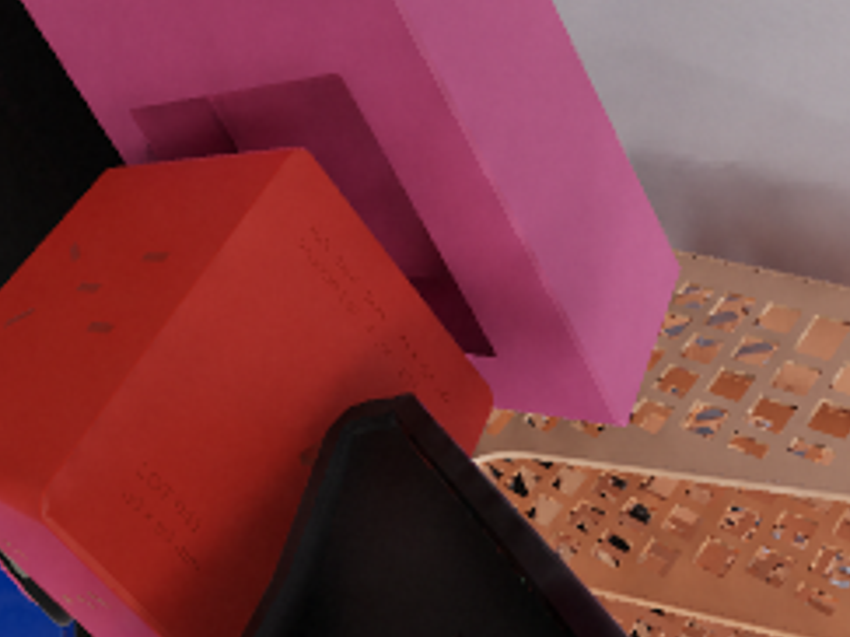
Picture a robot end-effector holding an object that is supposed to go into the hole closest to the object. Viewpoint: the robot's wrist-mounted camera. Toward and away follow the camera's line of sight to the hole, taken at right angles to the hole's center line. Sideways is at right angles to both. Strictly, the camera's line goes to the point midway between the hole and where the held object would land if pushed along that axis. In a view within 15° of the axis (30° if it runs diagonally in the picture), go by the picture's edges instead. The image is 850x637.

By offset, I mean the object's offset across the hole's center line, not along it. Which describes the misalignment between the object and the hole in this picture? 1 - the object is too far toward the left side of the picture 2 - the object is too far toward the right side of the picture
2
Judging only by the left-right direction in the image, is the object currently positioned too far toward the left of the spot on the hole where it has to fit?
No
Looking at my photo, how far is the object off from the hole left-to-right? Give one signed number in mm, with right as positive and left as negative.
+3.9 mm
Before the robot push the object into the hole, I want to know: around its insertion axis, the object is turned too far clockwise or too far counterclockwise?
Too far counterclockwise
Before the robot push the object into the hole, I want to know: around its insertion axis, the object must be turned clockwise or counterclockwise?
Clockwise
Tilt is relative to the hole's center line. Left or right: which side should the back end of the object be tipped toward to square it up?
Left
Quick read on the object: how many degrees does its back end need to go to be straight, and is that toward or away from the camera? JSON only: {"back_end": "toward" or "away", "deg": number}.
{"back_end": "toward", "deg": 6}
